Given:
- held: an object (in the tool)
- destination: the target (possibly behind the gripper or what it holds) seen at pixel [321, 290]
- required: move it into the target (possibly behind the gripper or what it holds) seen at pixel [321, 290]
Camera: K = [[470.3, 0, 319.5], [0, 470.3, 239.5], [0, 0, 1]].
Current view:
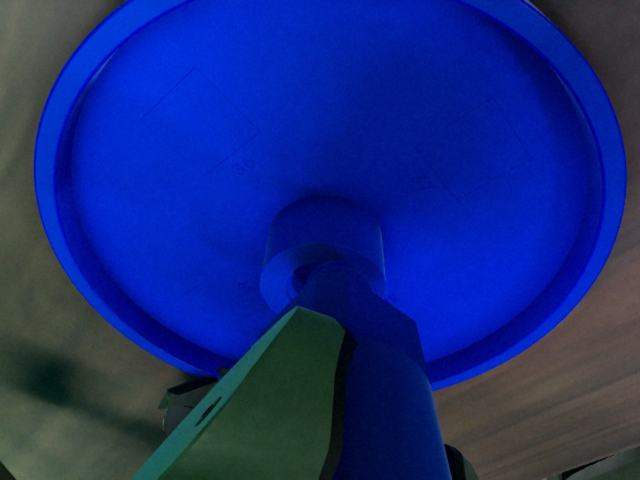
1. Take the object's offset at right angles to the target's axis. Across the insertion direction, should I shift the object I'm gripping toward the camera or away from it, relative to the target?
I should shift it away from the camera.

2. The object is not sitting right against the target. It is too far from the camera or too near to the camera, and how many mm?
Too near to the camera, by 10.3 mm.

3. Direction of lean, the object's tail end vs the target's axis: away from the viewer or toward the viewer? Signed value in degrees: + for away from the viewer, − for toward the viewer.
-11

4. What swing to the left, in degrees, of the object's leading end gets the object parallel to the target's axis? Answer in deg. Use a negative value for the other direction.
-1

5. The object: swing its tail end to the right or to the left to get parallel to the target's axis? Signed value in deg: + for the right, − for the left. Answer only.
-1

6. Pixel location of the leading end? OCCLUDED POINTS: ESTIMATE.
[338, 280]

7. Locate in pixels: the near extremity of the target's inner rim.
[322, 263]

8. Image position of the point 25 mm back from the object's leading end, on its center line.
[339, 333]

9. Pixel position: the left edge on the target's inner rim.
[284, 288]

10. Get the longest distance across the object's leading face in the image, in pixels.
55

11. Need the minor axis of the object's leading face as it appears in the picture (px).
45

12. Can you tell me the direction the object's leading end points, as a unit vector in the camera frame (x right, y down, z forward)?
[0.03, -0.51, 0.86]

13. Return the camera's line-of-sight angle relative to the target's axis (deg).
48

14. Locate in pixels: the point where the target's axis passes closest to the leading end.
[321, 301]

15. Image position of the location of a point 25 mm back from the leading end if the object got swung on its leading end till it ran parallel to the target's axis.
[337, 345]

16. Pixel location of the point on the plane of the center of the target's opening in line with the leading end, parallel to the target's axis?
[338, 269]
